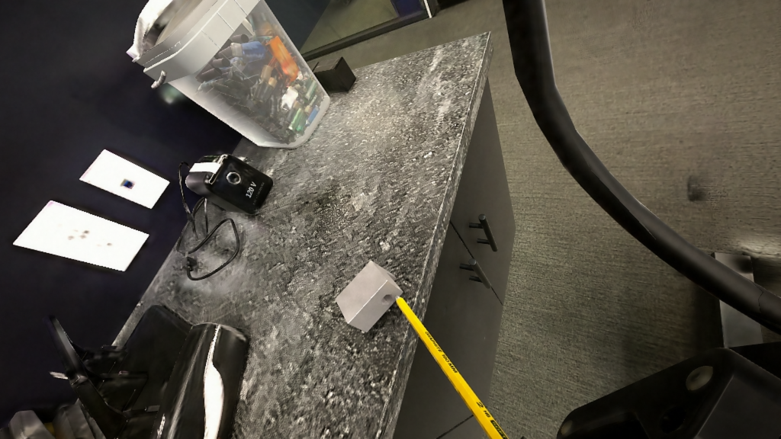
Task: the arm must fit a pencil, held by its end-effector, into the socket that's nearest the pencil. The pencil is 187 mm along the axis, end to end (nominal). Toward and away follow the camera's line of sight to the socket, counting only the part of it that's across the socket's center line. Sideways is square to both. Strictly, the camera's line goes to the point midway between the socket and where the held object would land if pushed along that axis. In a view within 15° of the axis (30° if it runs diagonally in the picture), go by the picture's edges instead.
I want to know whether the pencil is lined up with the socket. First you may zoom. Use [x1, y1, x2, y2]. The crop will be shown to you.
[360, 240, 460, 340]
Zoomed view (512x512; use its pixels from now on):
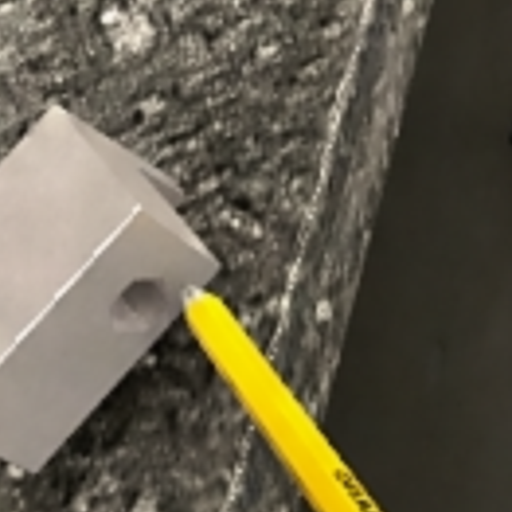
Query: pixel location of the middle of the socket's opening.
x=140, y=305
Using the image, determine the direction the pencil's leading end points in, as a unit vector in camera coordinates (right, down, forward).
[-0.34, -0.24, 0.91]
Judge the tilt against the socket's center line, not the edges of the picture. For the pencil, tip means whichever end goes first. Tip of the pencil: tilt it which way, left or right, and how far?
2° to the left
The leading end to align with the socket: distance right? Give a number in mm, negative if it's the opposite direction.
-8.8
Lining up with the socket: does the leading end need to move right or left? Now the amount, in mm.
Left, 8.8 mm
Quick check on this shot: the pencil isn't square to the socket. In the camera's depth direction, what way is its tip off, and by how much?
Away from the camera, 14°
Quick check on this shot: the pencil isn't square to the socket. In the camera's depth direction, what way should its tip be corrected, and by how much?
Toward the camera, 14°
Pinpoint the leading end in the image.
x=183, y=284
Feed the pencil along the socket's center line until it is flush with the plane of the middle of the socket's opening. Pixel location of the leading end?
x=177, y=277
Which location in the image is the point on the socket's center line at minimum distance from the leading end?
x=145, y=312
